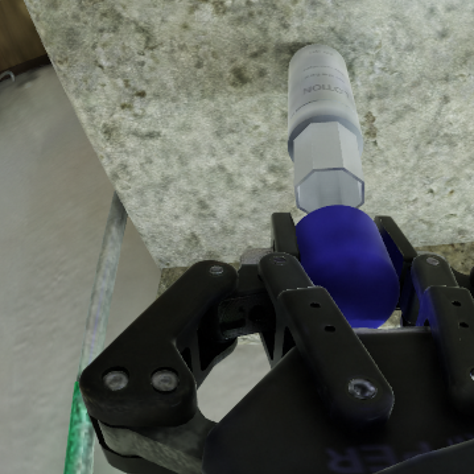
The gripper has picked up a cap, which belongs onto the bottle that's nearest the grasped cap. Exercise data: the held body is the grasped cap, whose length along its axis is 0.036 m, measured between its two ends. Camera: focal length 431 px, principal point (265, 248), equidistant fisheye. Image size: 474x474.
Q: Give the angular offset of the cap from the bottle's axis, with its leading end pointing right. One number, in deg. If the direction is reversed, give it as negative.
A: -6
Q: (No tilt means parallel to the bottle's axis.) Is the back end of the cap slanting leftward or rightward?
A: It slants rightward.
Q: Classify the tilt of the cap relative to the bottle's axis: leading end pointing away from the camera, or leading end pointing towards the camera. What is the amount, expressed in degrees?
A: Away, 15 deg
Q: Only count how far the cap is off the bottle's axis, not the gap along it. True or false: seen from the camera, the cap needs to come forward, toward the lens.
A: True
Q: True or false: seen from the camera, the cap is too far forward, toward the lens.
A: False
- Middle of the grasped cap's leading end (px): (334, 246)
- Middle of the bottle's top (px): (329, 195)
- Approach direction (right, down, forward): [0.04, -0.76, 0.65]
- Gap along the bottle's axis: 21.4 mm
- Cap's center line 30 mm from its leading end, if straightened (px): (339, 312)
